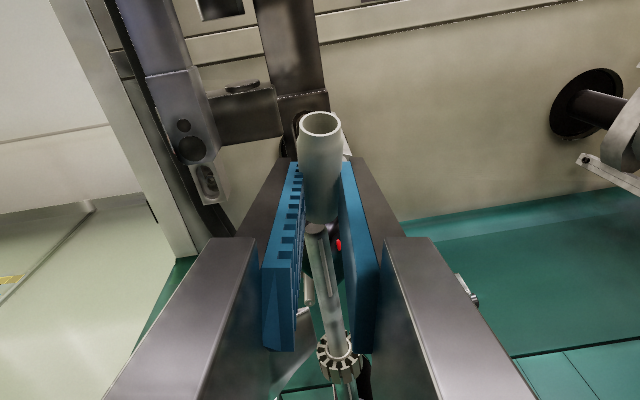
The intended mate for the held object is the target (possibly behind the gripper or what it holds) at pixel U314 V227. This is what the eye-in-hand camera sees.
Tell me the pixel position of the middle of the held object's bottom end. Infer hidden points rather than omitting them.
[320, 210]
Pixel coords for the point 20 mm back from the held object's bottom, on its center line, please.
[320, 159]
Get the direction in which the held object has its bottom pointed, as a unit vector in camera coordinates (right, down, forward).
[0.00, 0.65, 0.76]
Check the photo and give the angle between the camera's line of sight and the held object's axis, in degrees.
39
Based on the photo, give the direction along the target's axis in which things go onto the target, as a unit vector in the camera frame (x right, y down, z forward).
[0.15, 0.85, 0.50]
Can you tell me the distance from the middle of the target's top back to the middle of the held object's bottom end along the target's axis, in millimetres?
6
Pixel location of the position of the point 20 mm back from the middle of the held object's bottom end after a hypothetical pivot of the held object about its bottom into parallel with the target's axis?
[308, 146]
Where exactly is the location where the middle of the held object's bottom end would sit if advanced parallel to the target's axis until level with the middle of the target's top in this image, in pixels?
[323, 225]
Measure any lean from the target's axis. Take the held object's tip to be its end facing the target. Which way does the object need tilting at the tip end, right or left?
Right
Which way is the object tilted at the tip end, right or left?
Left
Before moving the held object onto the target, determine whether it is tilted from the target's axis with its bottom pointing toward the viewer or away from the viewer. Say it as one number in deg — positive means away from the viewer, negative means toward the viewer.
20
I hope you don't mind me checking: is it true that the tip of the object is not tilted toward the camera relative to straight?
Yes
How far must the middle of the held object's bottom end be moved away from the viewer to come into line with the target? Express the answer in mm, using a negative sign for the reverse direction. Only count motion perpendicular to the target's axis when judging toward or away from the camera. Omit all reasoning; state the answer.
0
